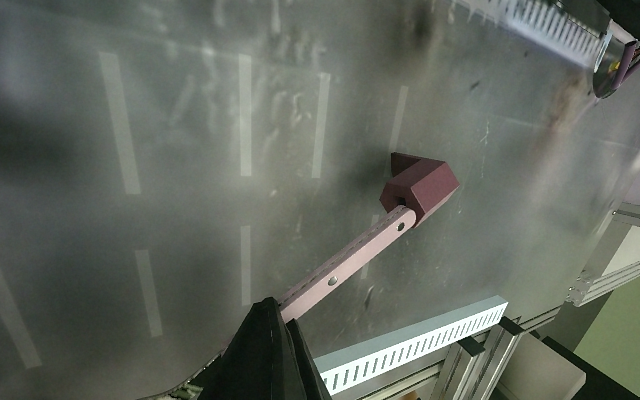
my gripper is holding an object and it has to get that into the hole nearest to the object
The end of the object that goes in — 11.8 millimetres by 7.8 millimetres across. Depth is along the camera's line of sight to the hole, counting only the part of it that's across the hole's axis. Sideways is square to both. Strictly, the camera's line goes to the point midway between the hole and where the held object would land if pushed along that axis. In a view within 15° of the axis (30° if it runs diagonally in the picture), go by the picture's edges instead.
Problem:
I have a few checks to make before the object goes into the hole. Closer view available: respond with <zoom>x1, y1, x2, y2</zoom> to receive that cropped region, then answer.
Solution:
<zoom>350, 170, 450, 270</zoom>
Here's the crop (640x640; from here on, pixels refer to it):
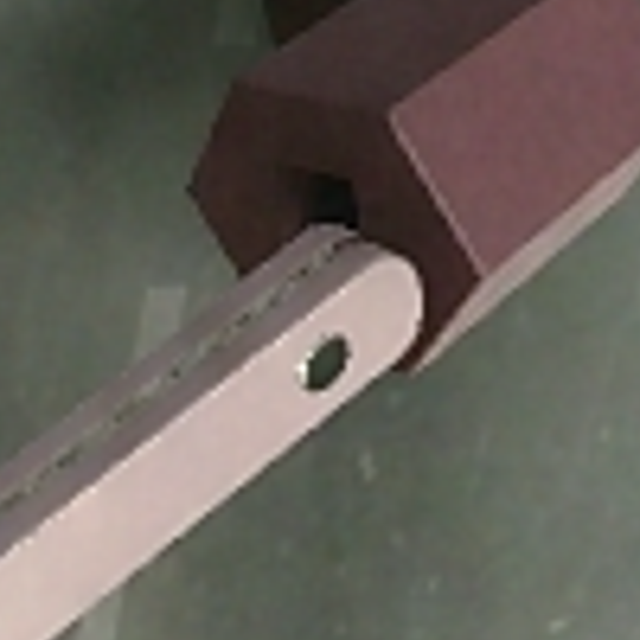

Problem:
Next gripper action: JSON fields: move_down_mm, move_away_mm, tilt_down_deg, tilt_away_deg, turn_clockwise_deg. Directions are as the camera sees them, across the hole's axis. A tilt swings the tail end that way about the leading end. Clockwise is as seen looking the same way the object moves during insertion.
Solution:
{"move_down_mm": -6.2, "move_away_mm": 7.5, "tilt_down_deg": -1, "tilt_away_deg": -15, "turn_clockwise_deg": -2}
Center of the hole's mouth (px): [319, 229]
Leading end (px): [388, 265]
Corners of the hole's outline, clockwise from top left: [272, 160], [354, 181], [366, 298], [287, 272]
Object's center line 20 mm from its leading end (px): [215, 404]
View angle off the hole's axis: 49°
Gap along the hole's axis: 3.5 mm
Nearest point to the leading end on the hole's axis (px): [295, 246]
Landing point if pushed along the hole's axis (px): [412, 246]
